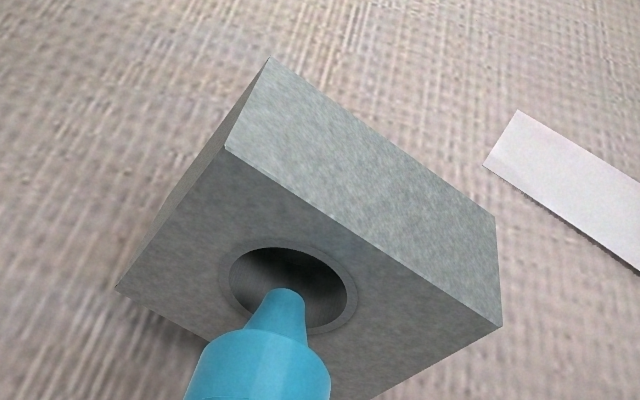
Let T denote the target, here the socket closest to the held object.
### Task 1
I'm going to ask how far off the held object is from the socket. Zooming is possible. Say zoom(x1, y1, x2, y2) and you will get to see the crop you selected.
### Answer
zoom(180, 180, 400, 400)
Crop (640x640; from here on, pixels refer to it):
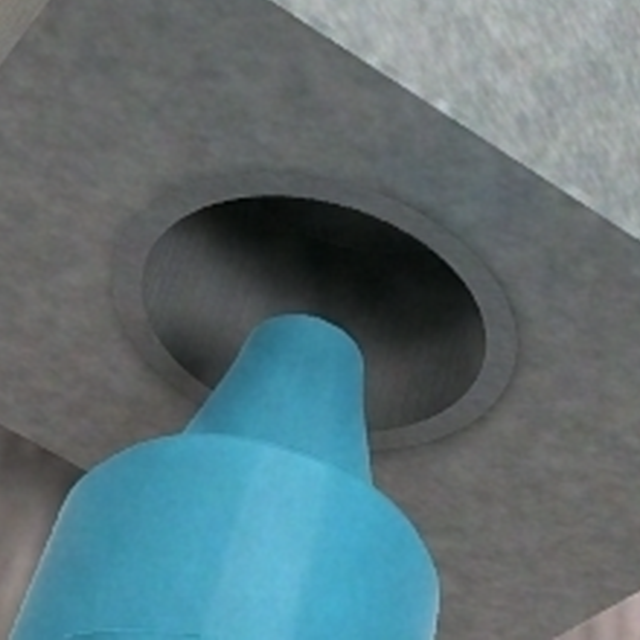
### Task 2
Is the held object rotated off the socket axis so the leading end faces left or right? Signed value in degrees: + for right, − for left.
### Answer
-1
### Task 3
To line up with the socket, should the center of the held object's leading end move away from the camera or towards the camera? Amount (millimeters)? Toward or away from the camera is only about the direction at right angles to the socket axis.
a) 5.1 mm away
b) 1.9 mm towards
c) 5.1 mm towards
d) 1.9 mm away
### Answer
d
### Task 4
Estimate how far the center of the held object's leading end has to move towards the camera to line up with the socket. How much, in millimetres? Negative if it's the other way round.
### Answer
-1.9
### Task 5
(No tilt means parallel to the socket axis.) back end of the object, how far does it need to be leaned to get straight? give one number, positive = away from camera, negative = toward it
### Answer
+5°
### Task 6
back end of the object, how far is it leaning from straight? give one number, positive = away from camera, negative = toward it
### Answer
-5°
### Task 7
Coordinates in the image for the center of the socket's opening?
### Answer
(311, 321)
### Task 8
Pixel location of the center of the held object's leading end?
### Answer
(306, 350)
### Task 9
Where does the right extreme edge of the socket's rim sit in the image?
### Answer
(481, 369)
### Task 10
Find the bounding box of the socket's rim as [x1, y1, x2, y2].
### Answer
[141, 195, 485, 432]
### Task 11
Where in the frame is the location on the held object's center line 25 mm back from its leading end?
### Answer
(249, 562)
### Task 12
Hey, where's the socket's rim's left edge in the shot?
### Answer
(141, 273)
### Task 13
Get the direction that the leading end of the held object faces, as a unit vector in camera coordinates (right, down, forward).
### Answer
[0.15, -0.59, 0.80]
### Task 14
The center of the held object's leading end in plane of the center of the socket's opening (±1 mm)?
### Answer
no
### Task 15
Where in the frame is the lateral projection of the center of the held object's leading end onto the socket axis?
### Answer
(300, 361)
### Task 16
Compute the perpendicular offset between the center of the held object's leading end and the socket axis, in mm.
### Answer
2.0 mm
